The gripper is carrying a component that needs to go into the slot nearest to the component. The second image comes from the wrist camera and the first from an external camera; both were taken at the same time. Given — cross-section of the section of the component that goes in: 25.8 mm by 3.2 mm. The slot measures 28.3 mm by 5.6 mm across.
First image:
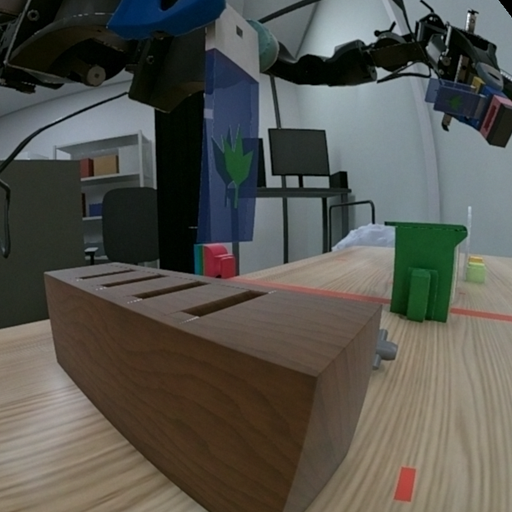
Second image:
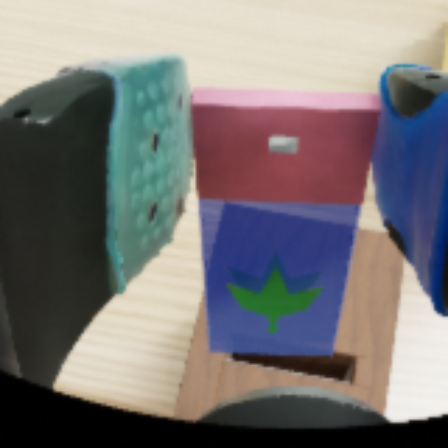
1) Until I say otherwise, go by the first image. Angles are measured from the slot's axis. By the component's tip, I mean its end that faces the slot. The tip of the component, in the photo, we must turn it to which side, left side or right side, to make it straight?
right
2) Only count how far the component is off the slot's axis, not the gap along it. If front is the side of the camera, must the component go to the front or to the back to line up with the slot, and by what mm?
To the front, 6.5 mm.
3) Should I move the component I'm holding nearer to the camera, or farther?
I should move it nearer.
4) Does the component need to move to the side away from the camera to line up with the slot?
No
